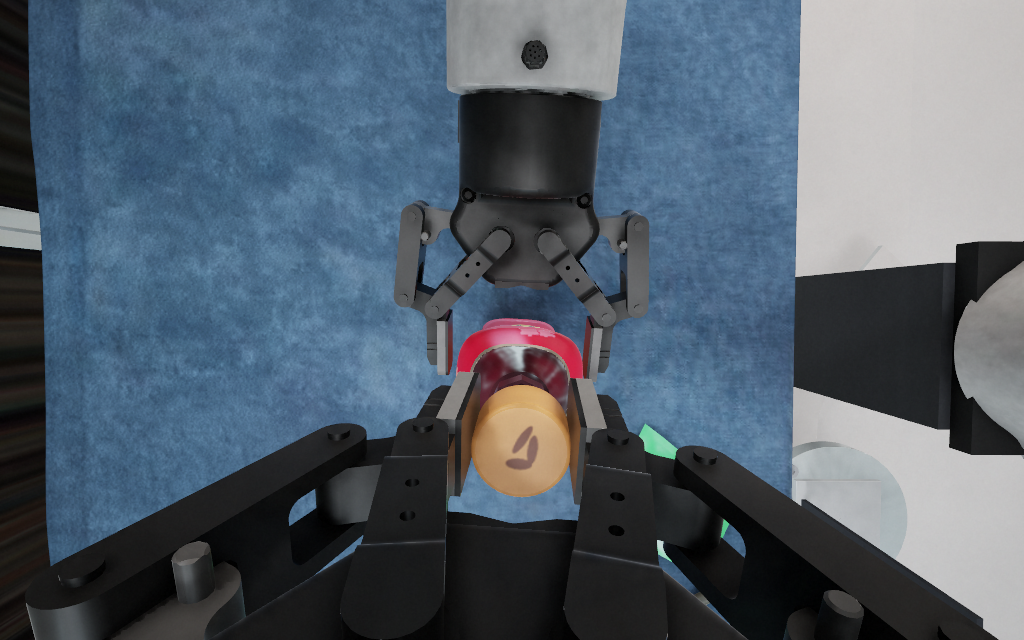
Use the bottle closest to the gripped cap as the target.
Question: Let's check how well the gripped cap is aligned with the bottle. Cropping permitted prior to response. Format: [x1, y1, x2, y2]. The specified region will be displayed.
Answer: [450, 340, 610, 500]
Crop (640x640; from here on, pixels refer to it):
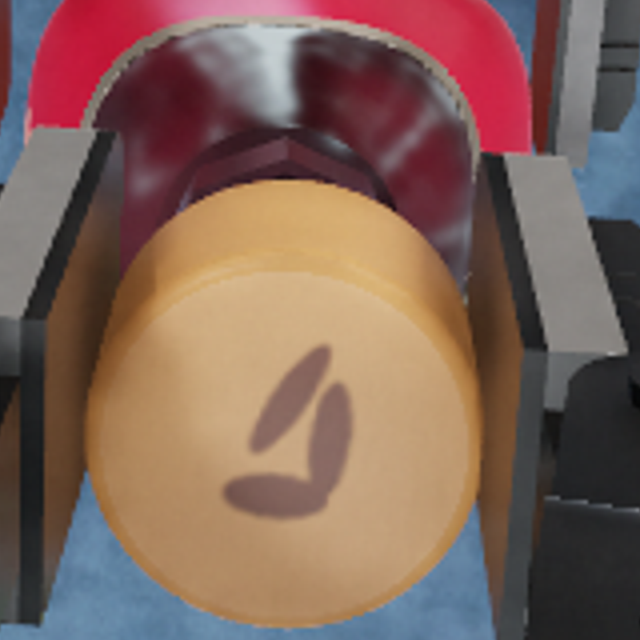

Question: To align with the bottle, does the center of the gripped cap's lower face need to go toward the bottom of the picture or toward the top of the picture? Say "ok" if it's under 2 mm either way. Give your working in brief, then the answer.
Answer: Leading end at (288, 355), bottle at (280, 286)
Gap along the axis ≈ 28.8 mm
Pushed straight on, it lands at (284, 280)
Its miss has a component of 6.5 px toward the top of the picture
Scale that way ≈ 10.2 px/mm
Offset = 6.5 / 10.2 = 0.6 mm
Answer: ok

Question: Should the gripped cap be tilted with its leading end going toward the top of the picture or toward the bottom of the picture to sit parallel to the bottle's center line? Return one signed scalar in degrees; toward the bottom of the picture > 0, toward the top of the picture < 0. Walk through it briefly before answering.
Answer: Leading end at (288, 355)
10 mm back along its center line: (286, 404)
If it were straight, that would be at (290, 389)
The difference has a component of 16.2 px toward the bottom of the picture
At about 12.79 px/mm, that's 16.2 / 12.79 = 1.3 mm
Its rear end leans asin(1.3 / 10) = 7° that way, so its leading end points toward the top of the picture
Answer: 7

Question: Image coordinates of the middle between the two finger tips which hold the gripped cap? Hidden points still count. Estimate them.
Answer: (291, 286)

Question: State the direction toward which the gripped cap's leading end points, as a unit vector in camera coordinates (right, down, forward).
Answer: [0.04, -0.16, 0.99]

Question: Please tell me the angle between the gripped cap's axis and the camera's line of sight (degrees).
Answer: 22°

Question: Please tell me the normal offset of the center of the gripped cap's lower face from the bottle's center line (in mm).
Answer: 0.7 mm
